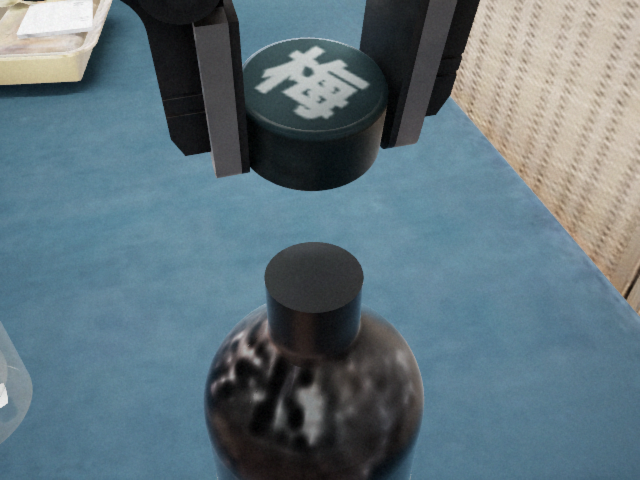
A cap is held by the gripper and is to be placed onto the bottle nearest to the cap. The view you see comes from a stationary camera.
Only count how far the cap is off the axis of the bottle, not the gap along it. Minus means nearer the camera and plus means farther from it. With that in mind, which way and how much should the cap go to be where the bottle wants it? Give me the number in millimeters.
-6 mm

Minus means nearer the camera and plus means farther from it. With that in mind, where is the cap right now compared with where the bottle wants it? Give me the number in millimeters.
+6 mm

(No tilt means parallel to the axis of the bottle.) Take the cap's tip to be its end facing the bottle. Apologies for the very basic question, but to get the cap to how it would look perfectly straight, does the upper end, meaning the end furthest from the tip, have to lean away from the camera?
Yes

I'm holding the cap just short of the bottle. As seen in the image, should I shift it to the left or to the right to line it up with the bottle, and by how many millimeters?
To the right, 1 mm

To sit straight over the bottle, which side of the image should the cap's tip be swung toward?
Right
